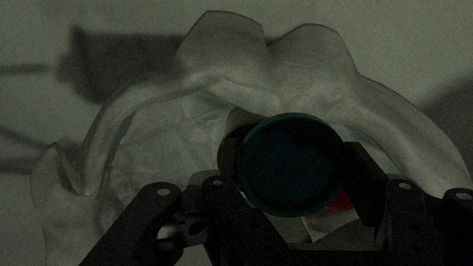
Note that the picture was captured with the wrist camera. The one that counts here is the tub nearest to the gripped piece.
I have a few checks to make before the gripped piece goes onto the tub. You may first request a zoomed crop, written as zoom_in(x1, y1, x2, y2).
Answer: zoom_in(180, 20, 390, 230)
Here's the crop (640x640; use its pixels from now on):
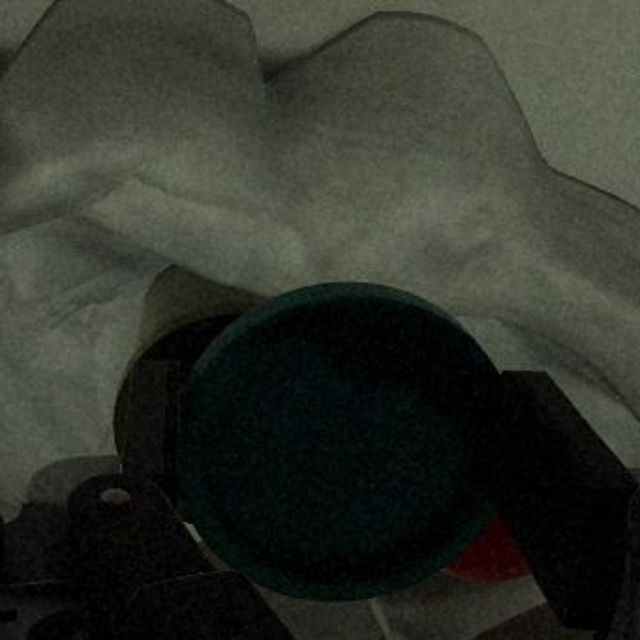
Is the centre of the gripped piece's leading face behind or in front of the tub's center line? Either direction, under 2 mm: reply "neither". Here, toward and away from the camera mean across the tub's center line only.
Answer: In front
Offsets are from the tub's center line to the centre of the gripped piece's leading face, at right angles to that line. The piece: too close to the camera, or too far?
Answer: Too close
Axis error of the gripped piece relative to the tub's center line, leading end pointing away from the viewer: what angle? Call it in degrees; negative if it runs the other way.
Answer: +3.8
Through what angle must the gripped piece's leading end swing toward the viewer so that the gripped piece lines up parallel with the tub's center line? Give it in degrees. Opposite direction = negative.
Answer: +3.8
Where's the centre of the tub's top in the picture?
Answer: [237, 427]
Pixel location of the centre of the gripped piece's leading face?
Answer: [337, 437]
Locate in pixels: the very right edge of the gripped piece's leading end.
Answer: [501, 401]
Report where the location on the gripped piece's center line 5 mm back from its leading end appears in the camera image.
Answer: [343, 451]
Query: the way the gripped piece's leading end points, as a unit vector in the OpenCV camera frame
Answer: [-0.01, -0.35, 0.94]
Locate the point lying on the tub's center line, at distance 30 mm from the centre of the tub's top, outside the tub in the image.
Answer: [250, 518]
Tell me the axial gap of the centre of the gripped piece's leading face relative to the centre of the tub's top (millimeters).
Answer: 30.9 mm
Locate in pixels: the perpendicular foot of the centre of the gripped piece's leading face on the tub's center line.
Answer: [251, 521]
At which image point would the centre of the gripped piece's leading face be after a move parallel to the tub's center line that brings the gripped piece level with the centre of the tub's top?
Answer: [311, 352]
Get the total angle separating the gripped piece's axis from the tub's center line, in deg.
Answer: 3.9 deg
